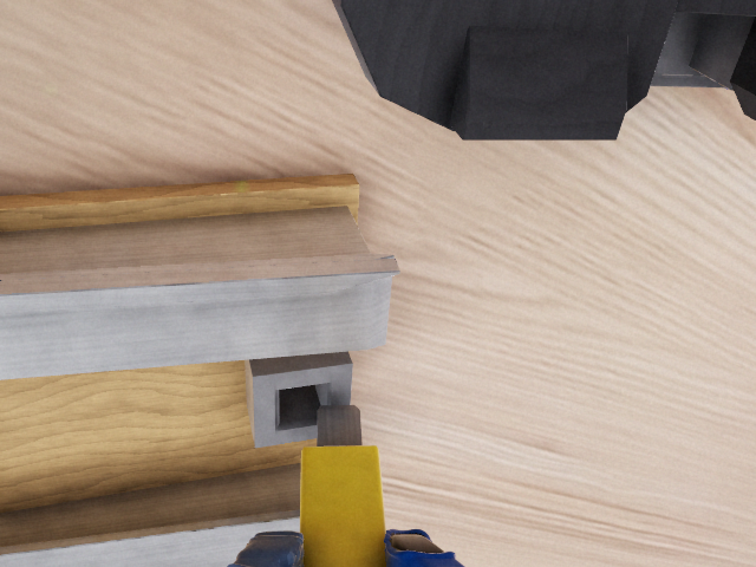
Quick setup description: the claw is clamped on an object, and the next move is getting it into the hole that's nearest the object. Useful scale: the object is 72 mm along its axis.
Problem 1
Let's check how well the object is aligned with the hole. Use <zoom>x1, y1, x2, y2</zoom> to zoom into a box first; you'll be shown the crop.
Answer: <zoom>220, 320, 450, 550</zoom>
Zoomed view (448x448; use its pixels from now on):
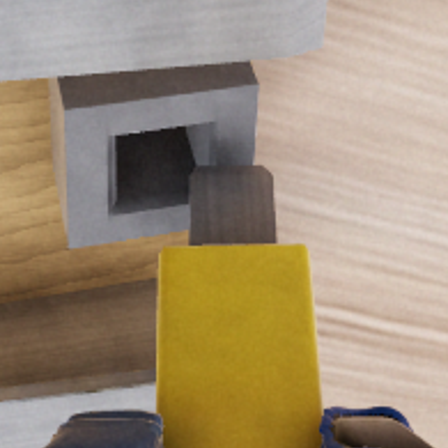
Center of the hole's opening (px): (162, 169)
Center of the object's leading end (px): (229, 187)
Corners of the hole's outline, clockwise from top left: (110, 138), (214, 123), (211, 198), (111, 213)
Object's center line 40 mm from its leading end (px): (237, 424)
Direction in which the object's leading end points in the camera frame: [-0.07, -0.59, 0.80]
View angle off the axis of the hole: 46°
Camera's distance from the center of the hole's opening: 21.4 cm
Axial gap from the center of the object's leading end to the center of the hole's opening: 3.6 mm
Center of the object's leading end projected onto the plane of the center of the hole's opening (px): (224, 170)

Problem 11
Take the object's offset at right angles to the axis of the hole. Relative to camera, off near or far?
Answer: Far

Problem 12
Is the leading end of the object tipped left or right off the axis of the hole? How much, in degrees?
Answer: Right, 12°
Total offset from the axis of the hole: 9.6 mm
